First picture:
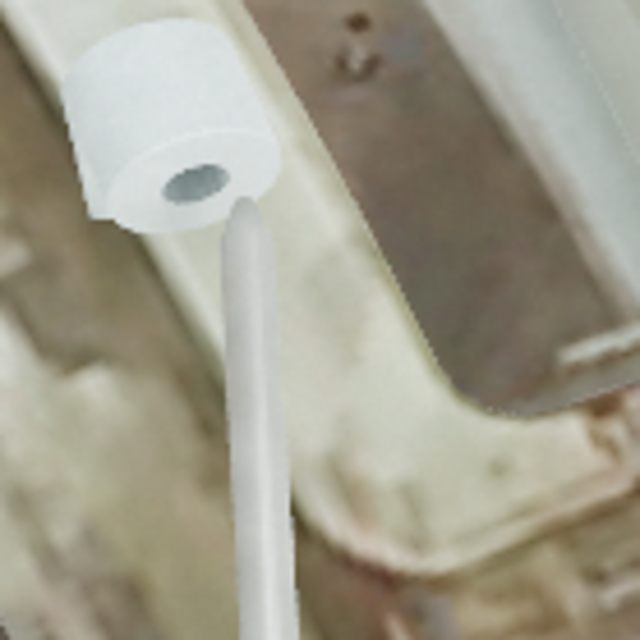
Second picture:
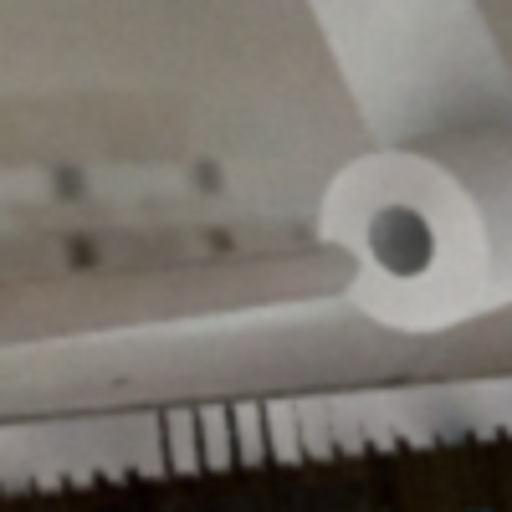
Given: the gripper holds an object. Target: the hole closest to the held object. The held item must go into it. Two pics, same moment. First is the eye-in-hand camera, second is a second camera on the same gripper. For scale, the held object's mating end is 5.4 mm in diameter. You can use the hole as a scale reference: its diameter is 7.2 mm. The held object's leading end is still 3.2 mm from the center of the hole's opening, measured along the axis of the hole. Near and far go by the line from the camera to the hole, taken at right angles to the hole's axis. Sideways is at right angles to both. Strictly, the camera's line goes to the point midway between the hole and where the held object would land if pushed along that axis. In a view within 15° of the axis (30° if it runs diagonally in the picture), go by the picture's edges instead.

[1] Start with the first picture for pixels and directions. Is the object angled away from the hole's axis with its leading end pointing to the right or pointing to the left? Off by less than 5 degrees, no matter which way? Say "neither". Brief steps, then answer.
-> Leading end at [243, 197]
30 mm back along its center line: [257, 449]
If it were straight, that would be at [340, 433]
The difference has a component of 83.5 px to the left
At about 10.41 px/mm, that's 83.5 / 10.41 = 8.0 mm
Its tail end leans asin(8.0 / 30) = 15° that way, so its leading end points to the right
Answer: Right
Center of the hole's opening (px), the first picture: [195, 184]
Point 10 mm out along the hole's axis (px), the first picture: [225, 257]
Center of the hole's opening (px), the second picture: [400, 240]
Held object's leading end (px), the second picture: [353, 265]
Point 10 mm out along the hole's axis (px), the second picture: [343, 261]
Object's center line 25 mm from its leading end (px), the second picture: [250, 278]
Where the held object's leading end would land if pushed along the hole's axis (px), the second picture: [371, 258]
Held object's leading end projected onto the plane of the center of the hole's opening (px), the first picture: [233, 174]
